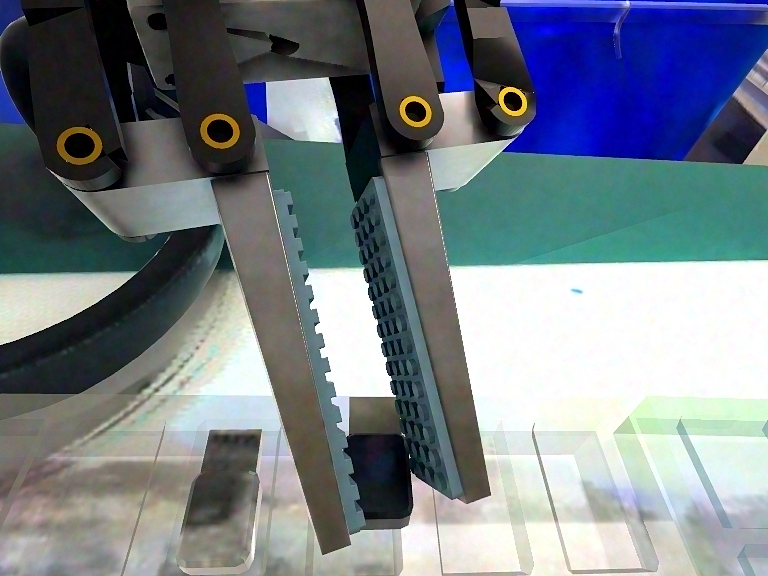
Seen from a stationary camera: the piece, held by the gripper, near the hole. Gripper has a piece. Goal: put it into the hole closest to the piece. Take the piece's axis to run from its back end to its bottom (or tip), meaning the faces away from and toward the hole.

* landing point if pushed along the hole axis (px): (374, 467)
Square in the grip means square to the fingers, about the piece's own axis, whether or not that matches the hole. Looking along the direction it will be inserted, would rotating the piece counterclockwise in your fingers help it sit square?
Yes
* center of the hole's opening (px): (354, 491)
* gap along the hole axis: 1.2 mm
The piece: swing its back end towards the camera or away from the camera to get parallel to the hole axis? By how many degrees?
towards, 4°
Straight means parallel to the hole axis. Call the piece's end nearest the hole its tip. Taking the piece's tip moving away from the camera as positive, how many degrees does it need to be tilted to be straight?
4°
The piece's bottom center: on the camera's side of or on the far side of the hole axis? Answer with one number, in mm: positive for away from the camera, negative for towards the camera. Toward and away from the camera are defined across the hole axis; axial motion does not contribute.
5.9
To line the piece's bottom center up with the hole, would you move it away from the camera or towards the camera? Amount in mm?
towards, 5.9 mm
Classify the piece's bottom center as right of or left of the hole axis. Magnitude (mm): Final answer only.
right, 3.7 mm
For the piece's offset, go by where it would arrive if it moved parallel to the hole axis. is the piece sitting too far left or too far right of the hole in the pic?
too far right
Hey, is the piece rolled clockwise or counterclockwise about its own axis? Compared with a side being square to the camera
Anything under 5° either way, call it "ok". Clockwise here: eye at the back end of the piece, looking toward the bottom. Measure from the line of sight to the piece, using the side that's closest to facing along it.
counterclockwise
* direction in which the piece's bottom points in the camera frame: [-0.06, 0.73, 0.68]
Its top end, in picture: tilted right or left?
left
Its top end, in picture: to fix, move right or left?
right
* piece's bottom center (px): (374, 465)
